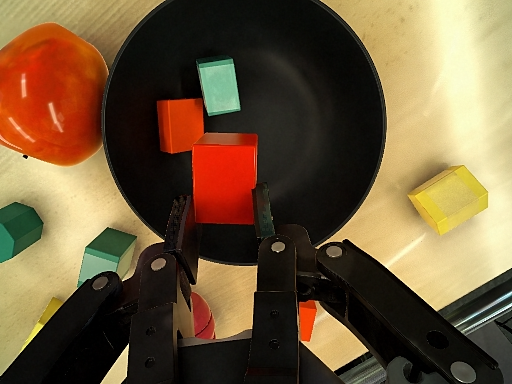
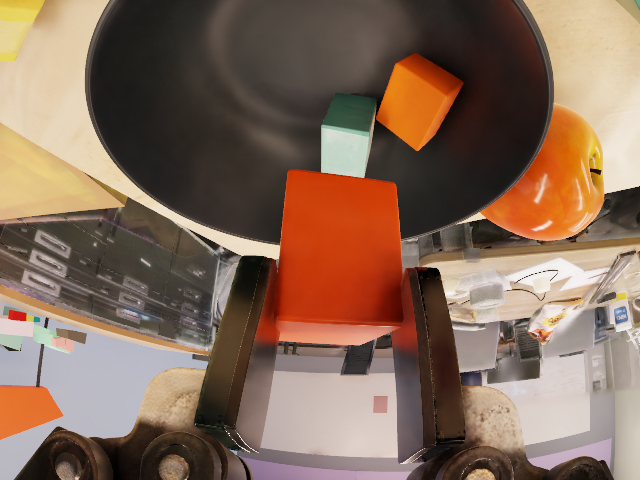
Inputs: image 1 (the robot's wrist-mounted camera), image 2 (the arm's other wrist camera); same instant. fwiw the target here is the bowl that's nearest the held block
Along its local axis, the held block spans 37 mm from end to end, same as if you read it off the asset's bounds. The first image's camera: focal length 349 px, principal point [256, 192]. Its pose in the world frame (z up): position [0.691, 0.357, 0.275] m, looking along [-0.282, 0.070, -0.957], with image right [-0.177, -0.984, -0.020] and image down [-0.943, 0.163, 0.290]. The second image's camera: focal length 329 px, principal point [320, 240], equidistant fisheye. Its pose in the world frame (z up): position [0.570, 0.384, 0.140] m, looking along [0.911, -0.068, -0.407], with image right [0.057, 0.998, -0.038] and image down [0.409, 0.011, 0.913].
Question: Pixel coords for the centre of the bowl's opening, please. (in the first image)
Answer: [243, 138]
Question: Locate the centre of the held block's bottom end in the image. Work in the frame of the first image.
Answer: [231, 166]
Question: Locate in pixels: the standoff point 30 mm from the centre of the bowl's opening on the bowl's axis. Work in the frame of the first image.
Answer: [239, 147]
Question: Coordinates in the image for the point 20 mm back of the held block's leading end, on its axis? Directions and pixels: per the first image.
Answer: [227, 176]
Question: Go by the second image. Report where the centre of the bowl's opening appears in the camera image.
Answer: [314, 158]
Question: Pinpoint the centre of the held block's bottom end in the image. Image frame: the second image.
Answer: [331, 209]
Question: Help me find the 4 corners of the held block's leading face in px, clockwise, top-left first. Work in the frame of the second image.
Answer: [288, 166], [397, 181], [361, 239], [281, 231]
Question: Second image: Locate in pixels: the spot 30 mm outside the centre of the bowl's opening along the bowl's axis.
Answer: [310, 233]
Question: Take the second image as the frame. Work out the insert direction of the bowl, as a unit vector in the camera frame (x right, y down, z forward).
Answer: [0.04, -0.91, 0.41]
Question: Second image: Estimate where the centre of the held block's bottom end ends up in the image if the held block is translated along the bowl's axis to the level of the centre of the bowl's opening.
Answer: [333, 140]
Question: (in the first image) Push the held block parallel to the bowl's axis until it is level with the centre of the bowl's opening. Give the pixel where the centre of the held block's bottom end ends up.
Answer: [235, 157]
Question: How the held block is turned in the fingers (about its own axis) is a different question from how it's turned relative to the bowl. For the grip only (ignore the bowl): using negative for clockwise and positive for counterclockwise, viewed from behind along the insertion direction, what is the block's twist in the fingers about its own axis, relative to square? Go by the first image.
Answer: -10°
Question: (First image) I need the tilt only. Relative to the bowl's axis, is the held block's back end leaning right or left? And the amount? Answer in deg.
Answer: 1° right
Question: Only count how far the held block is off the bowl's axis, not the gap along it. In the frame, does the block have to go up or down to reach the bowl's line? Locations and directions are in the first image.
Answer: It has to go up in the frame.
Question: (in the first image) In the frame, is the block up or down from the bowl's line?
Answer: It's down from the line in the frame.
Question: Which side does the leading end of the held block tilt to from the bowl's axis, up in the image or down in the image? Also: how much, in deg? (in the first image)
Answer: 1° up
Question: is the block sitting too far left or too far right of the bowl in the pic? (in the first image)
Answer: too far left
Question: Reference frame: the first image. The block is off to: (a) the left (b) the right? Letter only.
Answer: a
